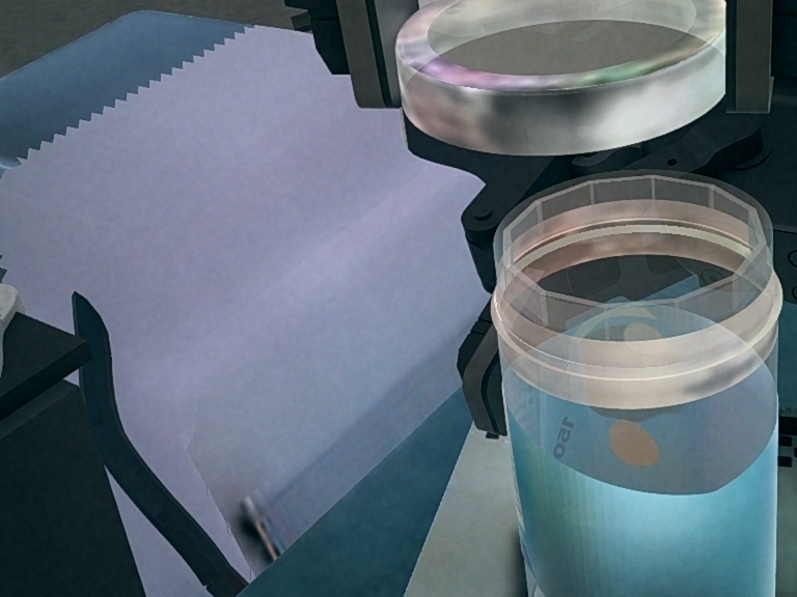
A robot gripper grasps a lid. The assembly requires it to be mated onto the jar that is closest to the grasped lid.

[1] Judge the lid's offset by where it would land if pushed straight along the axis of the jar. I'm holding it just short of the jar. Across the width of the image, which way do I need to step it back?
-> To the right.

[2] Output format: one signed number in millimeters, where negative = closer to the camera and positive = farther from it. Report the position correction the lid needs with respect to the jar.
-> 6.8
